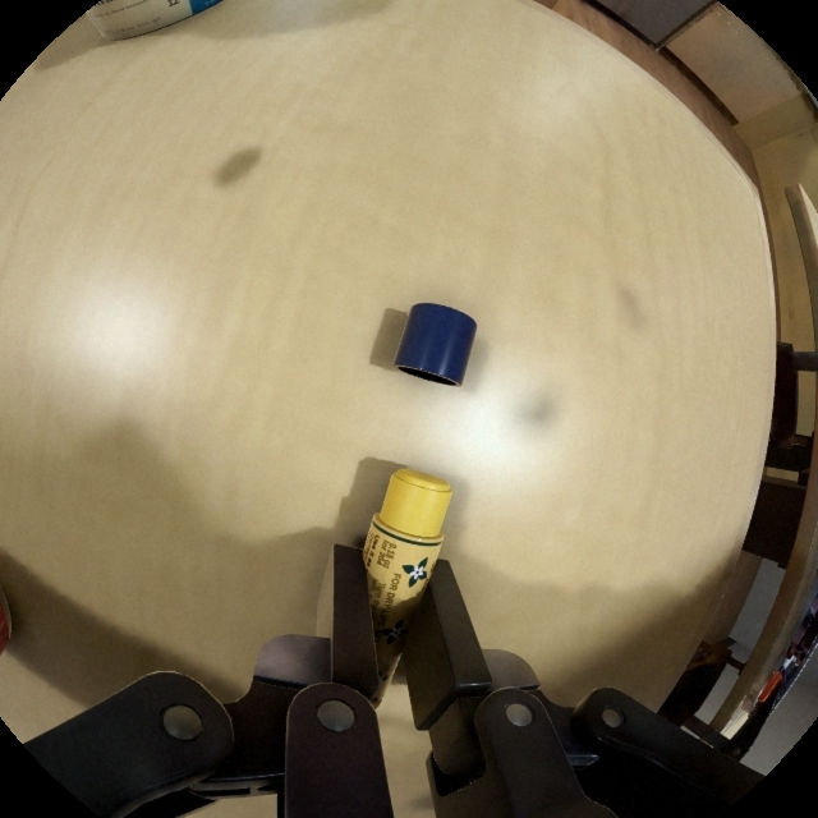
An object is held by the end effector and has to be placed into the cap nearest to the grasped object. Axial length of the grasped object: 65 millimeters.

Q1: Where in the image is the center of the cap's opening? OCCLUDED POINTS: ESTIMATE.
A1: x=427, y=376

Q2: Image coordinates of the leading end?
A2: x=424, y=475

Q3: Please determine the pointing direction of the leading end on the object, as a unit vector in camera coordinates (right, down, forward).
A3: [0.28, -0.96, 0.03]

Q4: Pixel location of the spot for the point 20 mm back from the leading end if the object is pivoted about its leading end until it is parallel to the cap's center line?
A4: x=398, y=558

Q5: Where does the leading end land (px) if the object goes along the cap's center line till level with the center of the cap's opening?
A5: x=451, y=382

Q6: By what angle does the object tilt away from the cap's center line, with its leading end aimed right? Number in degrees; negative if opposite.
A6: 0

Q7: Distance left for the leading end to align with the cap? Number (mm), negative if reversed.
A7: +5.5

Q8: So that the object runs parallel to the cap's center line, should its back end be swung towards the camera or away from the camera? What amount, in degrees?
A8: 1 degree away

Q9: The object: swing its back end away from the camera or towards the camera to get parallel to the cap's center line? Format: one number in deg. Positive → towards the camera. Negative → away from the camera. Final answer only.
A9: -1

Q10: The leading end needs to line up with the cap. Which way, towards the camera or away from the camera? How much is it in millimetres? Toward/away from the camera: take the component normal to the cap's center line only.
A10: Hard to tell from this view: probably between 4.0 mm towards and 6.0 mm away. I'd look again from closer, or from another side.
